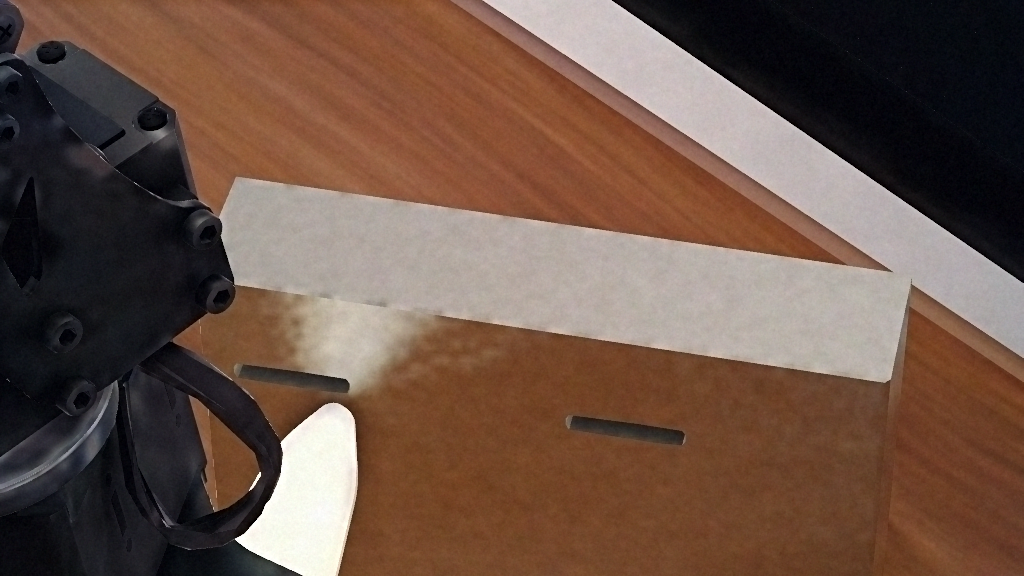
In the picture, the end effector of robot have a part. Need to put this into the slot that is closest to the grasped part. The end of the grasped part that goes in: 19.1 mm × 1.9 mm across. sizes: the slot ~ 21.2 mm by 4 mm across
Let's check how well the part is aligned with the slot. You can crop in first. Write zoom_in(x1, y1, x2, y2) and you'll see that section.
zoom_in(140, 216, 500, 576)
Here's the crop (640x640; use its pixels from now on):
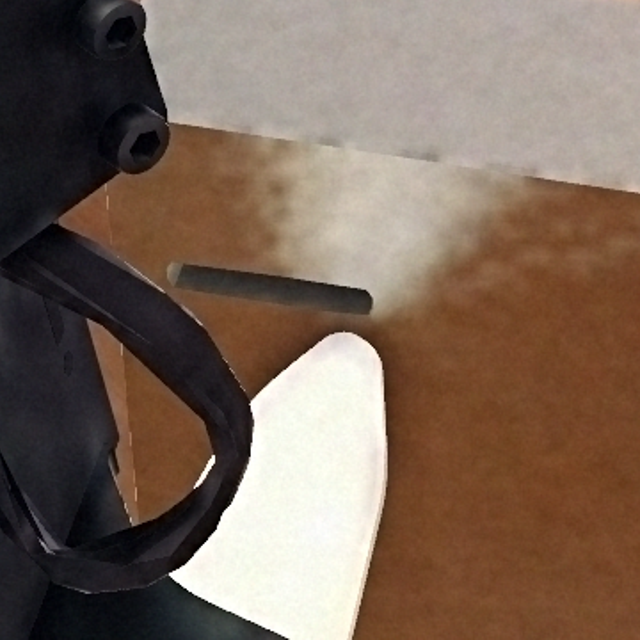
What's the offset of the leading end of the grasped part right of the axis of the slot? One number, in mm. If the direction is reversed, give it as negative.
9
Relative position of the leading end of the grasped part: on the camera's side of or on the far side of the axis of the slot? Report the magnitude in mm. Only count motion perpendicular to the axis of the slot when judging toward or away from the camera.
0 mm
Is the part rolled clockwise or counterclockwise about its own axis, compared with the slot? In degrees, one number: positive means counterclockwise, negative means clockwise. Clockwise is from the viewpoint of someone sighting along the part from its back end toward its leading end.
21
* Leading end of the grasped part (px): [345, 334]
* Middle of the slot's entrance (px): [269, 288]
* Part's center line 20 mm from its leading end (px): [291, 477]
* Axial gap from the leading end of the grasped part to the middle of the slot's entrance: 2 mm
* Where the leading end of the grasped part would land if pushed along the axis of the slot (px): [350, 321]
